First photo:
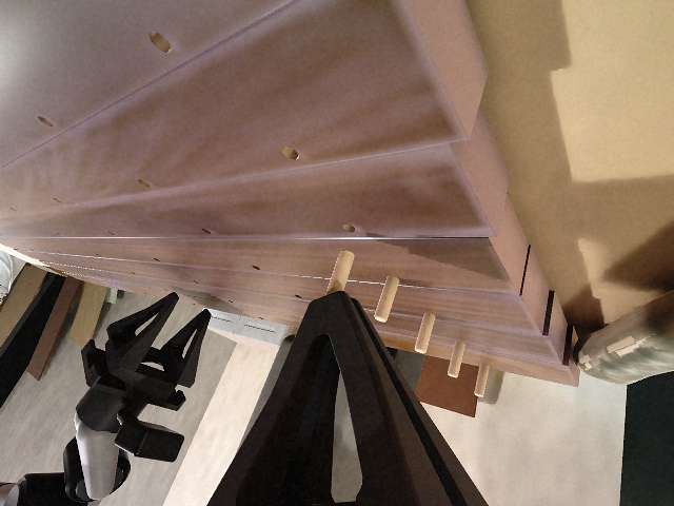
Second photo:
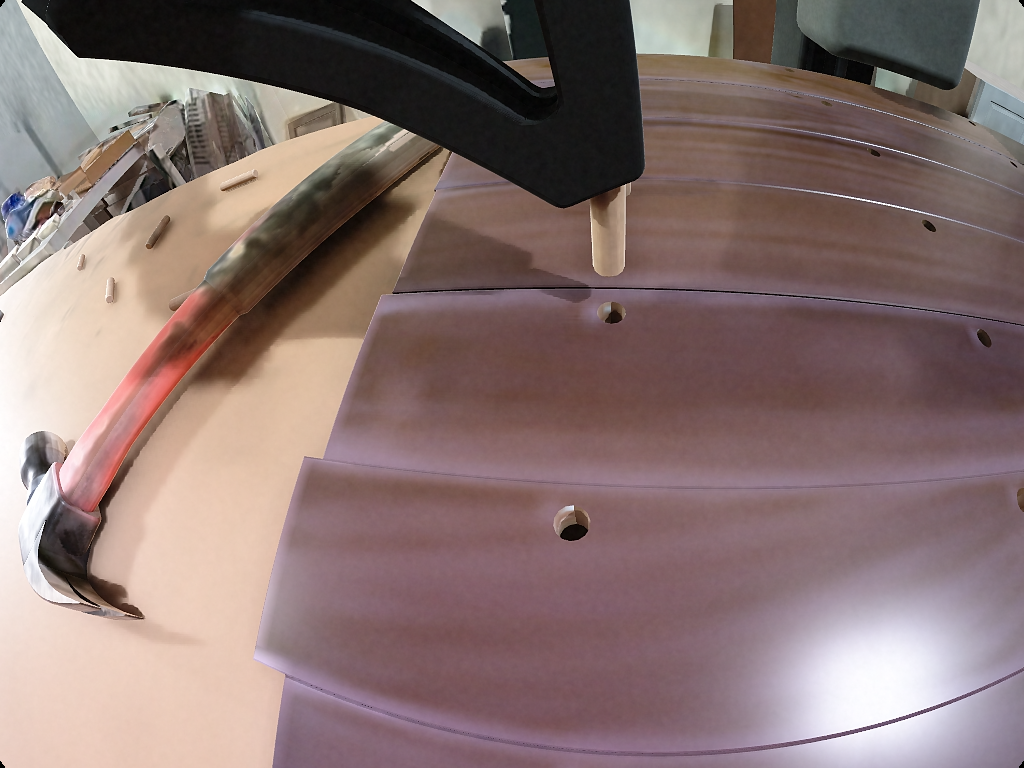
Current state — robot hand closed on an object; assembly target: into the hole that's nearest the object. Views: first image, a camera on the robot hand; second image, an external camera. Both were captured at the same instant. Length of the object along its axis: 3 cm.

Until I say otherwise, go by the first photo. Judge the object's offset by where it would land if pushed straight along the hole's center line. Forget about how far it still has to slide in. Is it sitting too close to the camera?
No
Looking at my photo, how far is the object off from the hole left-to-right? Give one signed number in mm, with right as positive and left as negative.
+2 mm
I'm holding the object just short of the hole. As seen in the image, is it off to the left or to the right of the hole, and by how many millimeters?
To the right, 2 mm
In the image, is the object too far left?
No
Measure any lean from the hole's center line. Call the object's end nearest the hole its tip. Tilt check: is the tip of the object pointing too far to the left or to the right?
left
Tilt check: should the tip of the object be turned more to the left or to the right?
right
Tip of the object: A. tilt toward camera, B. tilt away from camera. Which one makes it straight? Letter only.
B
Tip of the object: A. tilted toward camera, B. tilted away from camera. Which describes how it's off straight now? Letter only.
A
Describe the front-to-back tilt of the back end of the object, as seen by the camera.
Leaning away from the camera
